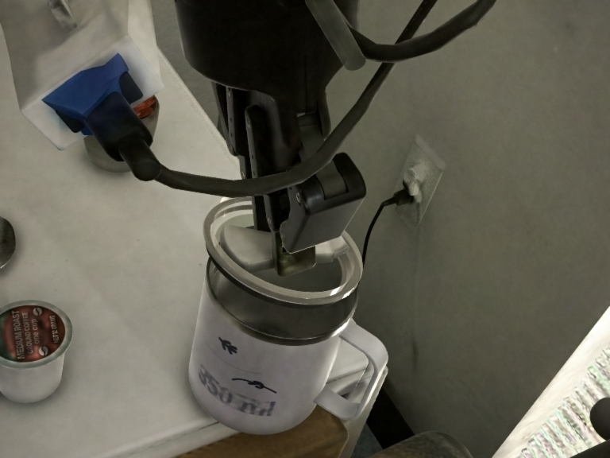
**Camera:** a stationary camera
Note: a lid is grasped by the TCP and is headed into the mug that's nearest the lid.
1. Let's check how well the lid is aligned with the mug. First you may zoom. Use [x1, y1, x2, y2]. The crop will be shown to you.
[100, 100, 450, 450]
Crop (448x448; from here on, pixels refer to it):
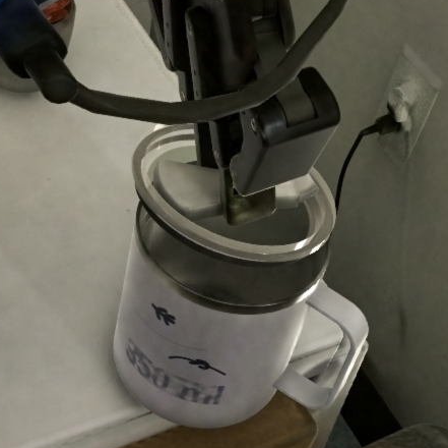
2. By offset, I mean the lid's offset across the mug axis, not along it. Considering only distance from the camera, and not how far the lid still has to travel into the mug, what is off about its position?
It is too close to the camera
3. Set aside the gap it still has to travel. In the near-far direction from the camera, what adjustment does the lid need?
Move it farther from the camera.
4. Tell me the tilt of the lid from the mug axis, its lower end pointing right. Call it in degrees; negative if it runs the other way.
-6
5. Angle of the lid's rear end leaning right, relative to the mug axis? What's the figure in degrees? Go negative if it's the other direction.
6
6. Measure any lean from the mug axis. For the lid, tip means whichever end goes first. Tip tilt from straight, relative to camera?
8° toward the camera.
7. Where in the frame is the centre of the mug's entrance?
x=235, y=227
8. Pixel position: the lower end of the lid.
x=229, y=199
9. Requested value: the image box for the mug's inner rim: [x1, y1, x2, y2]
[141, 161, 327, 302]
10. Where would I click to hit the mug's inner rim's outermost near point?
x=215, y=298
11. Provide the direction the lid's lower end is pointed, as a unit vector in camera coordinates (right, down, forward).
[-0.34, 0.77, 0.54]
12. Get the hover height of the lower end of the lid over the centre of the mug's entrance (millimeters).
18.6 mm
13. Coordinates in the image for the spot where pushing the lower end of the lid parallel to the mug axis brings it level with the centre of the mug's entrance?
x=221, y=228
